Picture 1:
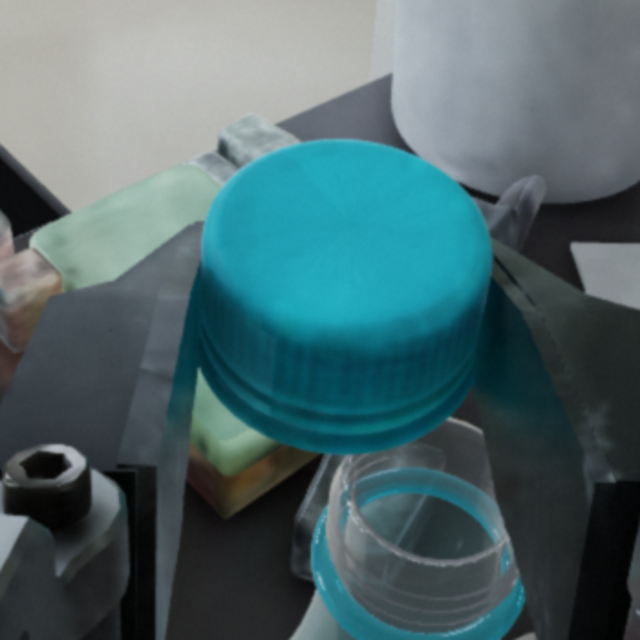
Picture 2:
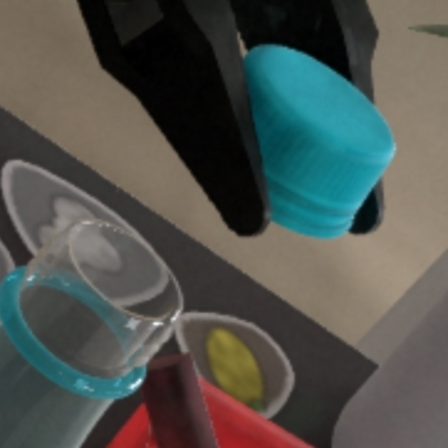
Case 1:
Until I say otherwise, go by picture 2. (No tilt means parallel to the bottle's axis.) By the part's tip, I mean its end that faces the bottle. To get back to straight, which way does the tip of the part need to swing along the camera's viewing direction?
Away from the camera
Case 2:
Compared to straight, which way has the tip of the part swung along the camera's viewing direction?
Toward the camera
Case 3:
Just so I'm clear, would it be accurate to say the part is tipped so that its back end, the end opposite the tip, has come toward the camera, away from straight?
No
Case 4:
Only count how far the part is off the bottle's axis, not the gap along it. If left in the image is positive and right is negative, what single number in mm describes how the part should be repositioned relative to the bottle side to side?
+8.1 mm
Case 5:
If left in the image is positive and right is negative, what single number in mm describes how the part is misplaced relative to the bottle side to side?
-8.1 mm
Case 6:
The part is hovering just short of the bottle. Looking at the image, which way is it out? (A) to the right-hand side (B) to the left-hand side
A
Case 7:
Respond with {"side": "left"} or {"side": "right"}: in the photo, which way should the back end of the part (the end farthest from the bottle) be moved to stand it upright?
{"side": "right"}
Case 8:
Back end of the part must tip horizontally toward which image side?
Right
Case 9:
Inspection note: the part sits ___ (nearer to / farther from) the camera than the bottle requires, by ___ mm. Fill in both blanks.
Farther from, 12.0 mm
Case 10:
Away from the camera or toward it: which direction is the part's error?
Away from the camera.
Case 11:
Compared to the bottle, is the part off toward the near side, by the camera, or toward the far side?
Toward the far side, 12.0 mm.
